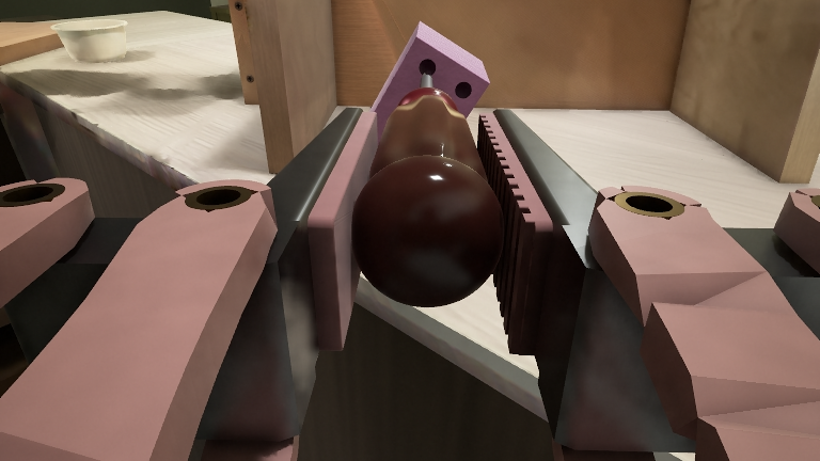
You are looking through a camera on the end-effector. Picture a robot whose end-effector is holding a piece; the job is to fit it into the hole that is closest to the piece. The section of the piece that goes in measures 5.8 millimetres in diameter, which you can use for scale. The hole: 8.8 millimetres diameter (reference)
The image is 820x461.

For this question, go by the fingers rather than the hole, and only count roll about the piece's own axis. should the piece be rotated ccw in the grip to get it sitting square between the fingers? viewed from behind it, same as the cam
yes
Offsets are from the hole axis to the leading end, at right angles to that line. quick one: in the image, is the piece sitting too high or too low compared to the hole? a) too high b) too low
b
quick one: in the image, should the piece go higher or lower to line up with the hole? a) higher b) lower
a
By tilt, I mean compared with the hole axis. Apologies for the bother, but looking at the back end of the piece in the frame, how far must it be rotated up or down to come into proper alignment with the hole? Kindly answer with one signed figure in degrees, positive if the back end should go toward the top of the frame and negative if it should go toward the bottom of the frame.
-6°
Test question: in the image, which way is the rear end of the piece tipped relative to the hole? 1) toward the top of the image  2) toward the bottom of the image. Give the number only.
1
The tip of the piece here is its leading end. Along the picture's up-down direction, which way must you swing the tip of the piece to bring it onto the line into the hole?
Upward
